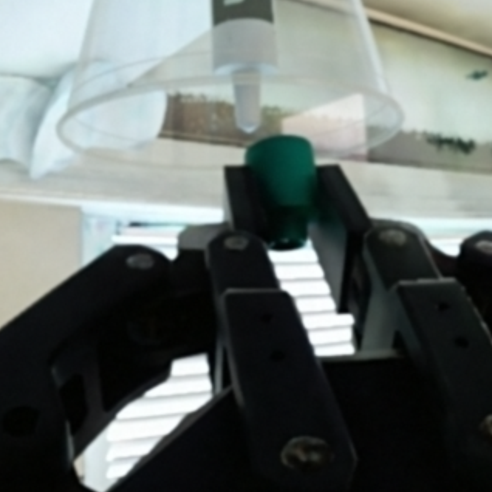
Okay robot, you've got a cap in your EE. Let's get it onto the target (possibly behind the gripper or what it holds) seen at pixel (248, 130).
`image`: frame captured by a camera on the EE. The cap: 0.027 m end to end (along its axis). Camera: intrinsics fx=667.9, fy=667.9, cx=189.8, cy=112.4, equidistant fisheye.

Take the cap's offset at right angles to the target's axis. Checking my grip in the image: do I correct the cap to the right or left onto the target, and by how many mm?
Left, 7.2 mm
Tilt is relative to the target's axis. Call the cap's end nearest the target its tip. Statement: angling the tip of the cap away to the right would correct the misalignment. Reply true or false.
true
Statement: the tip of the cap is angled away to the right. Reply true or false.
false
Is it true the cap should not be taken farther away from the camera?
Yes
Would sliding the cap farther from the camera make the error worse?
Yes
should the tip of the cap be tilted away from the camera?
no
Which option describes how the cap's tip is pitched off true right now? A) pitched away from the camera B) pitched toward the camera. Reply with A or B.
A
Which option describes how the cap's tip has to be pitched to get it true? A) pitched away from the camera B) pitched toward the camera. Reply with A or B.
B
